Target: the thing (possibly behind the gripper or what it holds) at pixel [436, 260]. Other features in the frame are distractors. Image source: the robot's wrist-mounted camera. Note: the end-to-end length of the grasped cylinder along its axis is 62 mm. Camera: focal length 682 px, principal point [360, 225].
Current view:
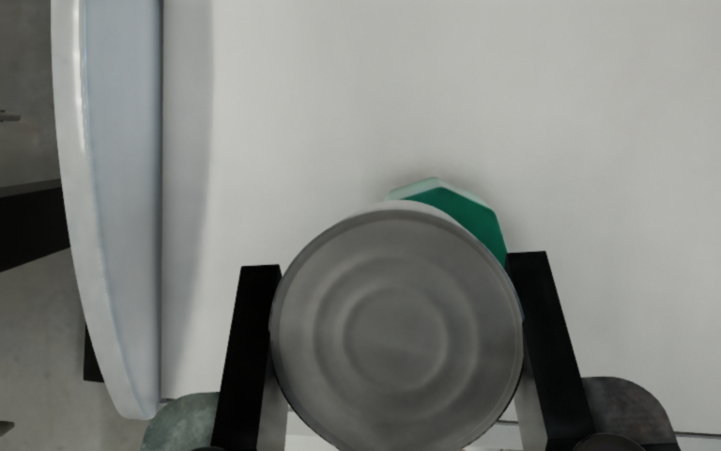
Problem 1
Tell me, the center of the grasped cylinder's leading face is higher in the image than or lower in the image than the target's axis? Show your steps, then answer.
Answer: Leading end at [399, 283], target at [436, 260]
Gap along the axis ≈ 15.2 mm
Pushed straight on, it lands at [399, 271]
Its miss has a component of 10.7 px down in the image
Scale that way ≈ 3.53 px/mm
Offset = 10.7 / 3.53 = 3.0 mm
Final answer: lower
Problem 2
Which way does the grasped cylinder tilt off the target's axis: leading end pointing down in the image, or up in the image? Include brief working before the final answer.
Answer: Leading end at [399, 283]
50 mm back along its center line: [396, 324]
If it were straight, that would be at [399, 344]
The difference has a component of 19.5 px up in the image
At about 5.25 px/mm, that's 19.5 / 5.25 = 3.7 mm
Its tail end leans asin(3.7 / 50) = 4° that way, so its leading end points down in the image
Final answer: down
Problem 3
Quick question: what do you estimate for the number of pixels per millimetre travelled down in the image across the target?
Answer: 3.5
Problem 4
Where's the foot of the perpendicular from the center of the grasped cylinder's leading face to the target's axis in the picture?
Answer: [440, 272]
